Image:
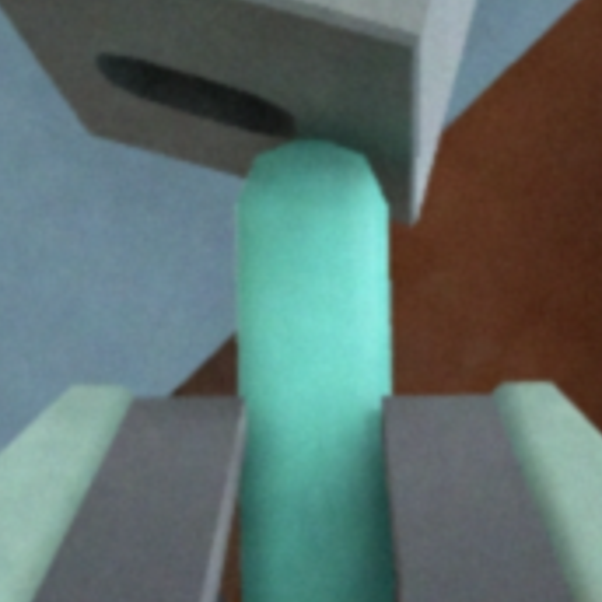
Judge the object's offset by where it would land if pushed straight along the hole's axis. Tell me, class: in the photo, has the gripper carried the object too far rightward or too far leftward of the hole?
It has carried it too far rightward.

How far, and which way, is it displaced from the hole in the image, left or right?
8 mm right

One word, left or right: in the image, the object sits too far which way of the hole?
right

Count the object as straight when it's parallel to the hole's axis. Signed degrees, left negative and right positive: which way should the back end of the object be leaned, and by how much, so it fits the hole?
-16°

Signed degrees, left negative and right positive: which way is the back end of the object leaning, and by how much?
+16°

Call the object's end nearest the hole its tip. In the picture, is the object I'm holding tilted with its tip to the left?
Yes
